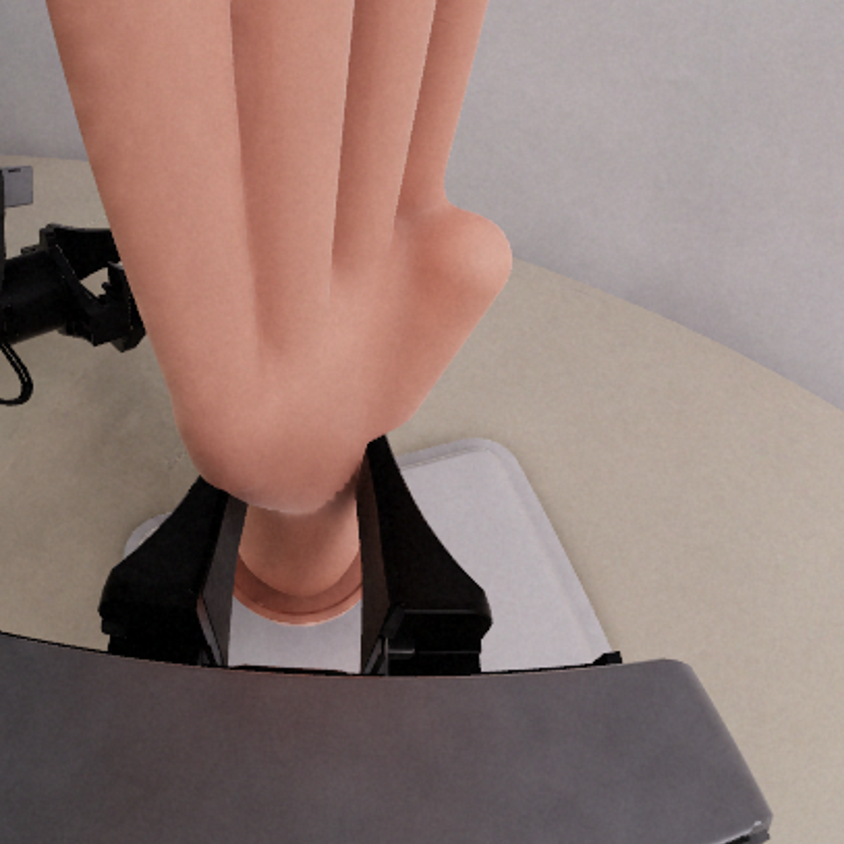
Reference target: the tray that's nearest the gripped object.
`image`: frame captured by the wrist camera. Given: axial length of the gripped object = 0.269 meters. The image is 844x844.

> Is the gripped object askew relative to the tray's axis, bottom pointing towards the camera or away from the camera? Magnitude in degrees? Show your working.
If it were straight, the gripped object would be seen about 30° from end-on
It's seen about 13° from end-on
Its back end leans 30 - 13 = 17° towards the camera, so its bottom points away from the camera
=> 17 degrees away
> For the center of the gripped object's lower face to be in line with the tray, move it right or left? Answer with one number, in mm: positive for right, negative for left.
13.8
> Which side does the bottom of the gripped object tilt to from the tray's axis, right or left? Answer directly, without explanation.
left
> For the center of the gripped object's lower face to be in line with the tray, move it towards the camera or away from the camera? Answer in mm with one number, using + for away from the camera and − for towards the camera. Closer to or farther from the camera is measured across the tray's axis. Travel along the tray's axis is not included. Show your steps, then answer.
Bottom at x=299, y=547, tray at x=346, y=606
Gap along the axis ≈ 36.7 mm
Pushed straight on, it lands at x=310, y=579
Its miss has a component of 36.0 px away from the camera
Scale that way ≈ 1.74 px/mm
Offset = 36.0 / 1.74 = 20.7 mm
=> -20.7
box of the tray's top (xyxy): [141, 443, 598, 792]
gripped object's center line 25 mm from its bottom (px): x=298, y=533
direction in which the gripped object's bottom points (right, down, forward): [-0.03, 0.41, 0.91]
